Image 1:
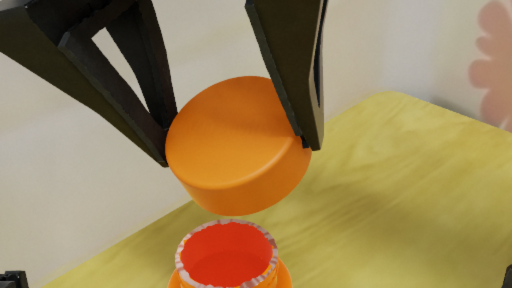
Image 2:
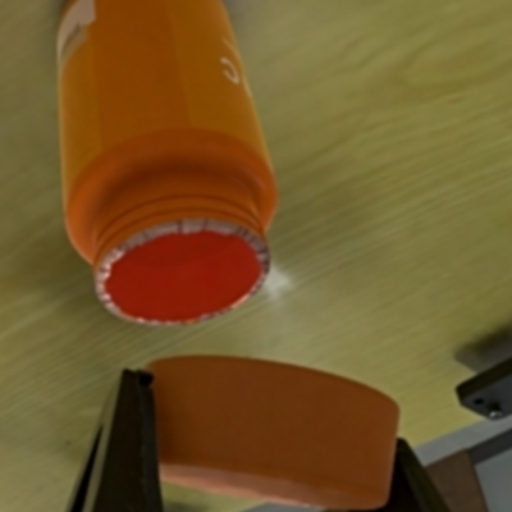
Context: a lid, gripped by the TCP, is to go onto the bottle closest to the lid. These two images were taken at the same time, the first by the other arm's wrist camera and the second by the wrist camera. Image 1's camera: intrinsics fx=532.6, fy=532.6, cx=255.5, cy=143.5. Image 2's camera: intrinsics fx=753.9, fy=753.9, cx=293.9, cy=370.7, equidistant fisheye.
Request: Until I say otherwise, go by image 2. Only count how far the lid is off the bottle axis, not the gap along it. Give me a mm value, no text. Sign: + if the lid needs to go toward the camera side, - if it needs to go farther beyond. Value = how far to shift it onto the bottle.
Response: -8.5
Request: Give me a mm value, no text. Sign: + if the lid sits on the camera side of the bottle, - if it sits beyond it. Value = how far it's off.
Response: 8.5
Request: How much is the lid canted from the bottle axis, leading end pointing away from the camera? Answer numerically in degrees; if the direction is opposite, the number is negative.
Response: -12
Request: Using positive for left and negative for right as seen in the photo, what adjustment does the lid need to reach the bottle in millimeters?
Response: +12.5 mm
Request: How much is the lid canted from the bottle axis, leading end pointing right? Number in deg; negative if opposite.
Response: 21
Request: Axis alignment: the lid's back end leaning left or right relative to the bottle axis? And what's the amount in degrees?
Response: left, 21 degrees
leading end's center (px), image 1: [246, 157]
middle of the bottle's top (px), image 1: [227, 251]
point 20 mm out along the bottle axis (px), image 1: [223, 212]
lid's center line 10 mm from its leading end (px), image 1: [237, 141]
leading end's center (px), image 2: [270, 394]
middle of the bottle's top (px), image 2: [184, 279]
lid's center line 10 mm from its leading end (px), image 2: [262, 445]
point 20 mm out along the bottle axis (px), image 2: [199, 355]
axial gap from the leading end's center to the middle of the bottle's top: 36.3 mm
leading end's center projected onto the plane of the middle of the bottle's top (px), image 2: [235, 246]
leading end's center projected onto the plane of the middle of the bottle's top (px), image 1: [250, 230]
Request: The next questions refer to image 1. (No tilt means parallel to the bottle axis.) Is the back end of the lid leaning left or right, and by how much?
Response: Left, 18°
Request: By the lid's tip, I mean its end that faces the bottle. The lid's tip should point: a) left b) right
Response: a
